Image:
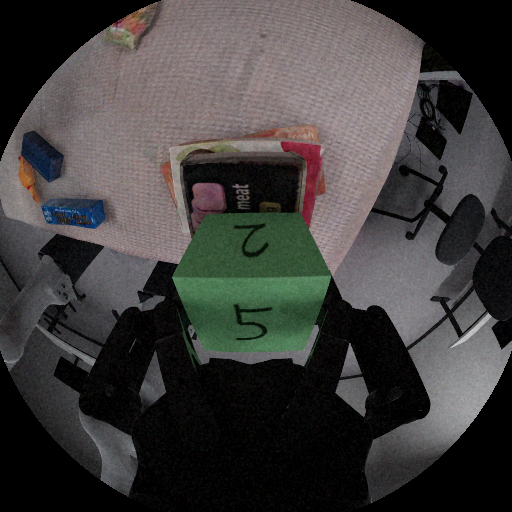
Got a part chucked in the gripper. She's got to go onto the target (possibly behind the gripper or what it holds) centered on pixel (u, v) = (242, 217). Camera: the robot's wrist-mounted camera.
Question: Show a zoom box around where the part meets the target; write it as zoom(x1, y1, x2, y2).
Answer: zoom(150, 180, 420, 450)
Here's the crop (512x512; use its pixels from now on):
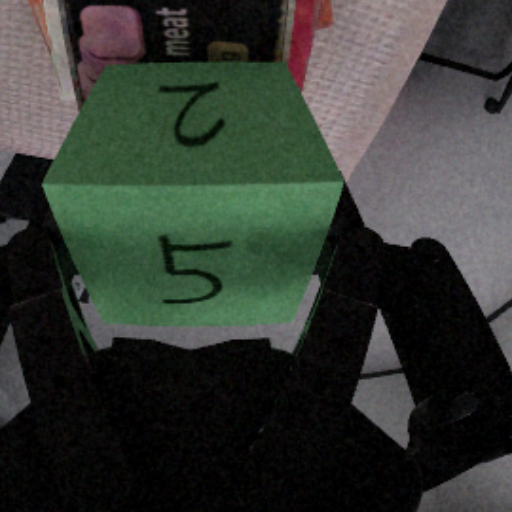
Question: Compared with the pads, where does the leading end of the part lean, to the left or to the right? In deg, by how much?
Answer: 0°
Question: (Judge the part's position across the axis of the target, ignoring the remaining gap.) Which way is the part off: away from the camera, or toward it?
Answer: away
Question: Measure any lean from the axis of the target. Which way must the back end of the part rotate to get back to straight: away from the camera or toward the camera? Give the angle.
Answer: Away from the camera, 4°
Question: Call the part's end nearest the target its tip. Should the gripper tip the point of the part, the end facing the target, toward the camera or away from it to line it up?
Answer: Toward the camera
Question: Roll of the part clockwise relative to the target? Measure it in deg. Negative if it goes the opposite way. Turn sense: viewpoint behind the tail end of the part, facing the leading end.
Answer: -1
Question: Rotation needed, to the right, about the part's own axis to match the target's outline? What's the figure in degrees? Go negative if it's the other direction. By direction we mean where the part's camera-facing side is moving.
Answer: +1
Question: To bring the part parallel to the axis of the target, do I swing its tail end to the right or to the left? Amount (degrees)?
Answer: 0°
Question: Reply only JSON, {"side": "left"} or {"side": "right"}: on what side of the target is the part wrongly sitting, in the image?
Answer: {"side": "right"}
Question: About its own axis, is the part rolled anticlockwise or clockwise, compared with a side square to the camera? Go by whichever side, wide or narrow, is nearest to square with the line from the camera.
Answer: anticlockwise
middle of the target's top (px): (175, 70)
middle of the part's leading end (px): (196, 137)
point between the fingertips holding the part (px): (196, 170)
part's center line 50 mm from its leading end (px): (195, 225)
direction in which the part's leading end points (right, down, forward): [0.00, -0.58, 0.82]
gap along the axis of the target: 6.3 mm
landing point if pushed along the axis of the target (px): (197, 128)
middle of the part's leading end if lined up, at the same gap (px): (174, 78)
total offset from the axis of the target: 29.5 mm
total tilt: 4°
